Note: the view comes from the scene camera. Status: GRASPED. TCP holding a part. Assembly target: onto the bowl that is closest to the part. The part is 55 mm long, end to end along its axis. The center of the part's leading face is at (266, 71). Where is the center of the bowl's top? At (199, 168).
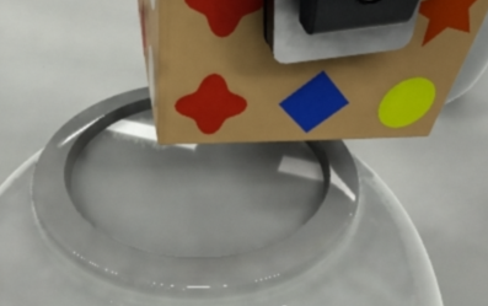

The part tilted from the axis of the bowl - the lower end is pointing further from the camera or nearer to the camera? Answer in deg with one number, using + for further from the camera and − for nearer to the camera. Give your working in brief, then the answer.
Lower end at (266, 71)
10 mm back along its center line: (274, 29)
If it were straight, that would be at (270, 28)
The difference has a component of 0.6 px nearer to the camera
At about 1.89 px/mm, that's 0.6 / 1.89 = 0.3 mm
Its top leans asin(0.3 / 10) = 2° that way, so its lower end points further from the camera
Answer: 2
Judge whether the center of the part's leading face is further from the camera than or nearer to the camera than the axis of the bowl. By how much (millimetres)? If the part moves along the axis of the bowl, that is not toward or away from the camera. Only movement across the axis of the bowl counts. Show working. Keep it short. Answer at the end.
Lower end at (266, 71), bowl at (199, 168)
Gap along the axis ≈ 20.3 mm
Pushed straight on, it lands at (258, 144)
Its miss has a component of 26.7 px further from the camera
Scale that way ≈ 2.48 px/mm
Offset = 26.7 / 2.48 = 10.8 mm
Answer: 10.8 mm further
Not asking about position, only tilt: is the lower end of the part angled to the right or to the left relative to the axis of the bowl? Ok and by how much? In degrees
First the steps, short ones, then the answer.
Lower end at (266, 71)
10 mm back along its center line: (274, 29)
If it were straight, that would be at (270, 28)
The difference has a component of 3.8 px to the right
At about 4.7 px/mm, that's 3.8 / 4.7 = 0.8 mm
Its top leans asin(0.8 / 10) = 5° that way, so its lower end points to the left
Answer: 5 degrees left
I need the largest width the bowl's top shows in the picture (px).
255
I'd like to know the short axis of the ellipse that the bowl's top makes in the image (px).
161
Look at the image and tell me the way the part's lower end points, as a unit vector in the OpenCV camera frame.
[-0.12, 0.75, 0.65]
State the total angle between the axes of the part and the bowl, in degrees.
5
